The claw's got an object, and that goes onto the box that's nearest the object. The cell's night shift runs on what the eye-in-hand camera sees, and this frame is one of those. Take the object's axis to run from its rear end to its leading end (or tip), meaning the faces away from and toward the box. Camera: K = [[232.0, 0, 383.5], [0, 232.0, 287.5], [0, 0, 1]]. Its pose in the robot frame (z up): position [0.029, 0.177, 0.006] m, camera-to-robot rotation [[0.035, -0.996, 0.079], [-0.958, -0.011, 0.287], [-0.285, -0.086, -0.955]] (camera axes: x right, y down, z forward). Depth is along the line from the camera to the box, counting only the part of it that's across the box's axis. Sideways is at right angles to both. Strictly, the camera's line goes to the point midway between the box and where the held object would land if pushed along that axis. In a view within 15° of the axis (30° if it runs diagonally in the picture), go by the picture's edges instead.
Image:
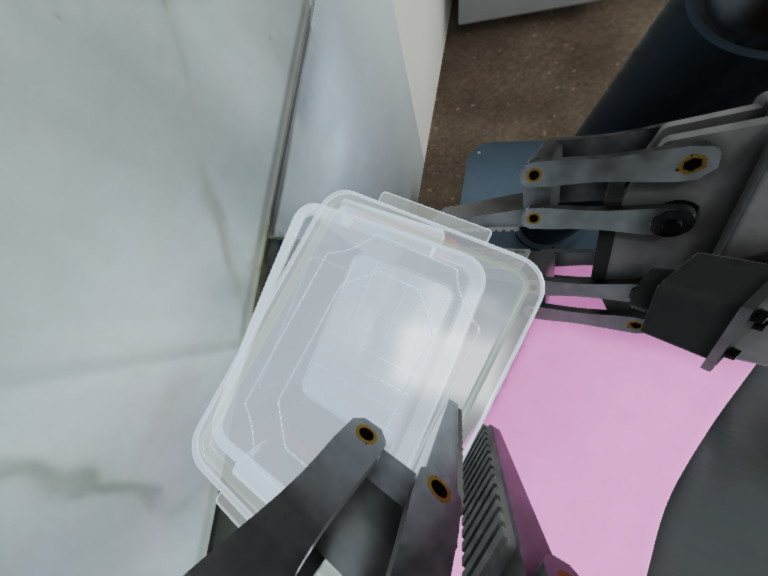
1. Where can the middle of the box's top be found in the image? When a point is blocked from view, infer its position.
(327, 363)
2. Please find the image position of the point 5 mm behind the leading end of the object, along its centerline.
(348, 371)
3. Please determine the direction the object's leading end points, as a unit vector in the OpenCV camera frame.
[0.23, 0.18, 0.95]
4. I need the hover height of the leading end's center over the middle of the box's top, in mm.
14
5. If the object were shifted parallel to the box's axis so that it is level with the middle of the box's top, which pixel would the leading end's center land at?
(361, 363)
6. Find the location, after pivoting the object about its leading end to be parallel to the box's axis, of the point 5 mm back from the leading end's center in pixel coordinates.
(347, 371)
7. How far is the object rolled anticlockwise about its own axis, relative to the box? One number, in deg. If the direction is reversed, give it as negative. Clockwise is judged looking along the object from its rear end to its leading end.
-3
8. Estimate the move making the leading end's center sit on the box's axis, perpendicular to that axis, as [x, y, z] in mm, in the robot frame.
[-1.8, 23.3, 0.0]
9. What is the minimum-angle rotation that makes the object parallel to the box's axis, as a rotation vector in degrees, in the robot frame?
[-3, -6, 0]
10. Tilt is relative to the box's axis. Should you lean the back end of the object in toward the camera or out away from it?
away
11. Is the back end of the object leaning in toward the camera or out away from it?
toward
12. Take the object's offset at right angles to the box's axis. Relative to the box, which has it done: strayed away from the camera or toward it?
toward
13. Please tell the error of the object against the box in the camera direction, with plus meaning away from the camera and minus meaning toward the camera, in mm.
-21 mm
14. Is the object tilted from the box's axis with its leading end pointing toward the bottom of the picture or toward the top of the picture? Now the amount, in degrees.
4 deg down
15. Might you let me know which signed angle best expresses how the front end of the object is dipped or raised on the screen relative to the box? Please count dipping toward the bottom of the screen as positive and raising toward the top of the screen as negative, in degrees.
+4°
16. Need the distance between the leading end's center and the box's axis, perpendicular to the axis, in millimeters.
23
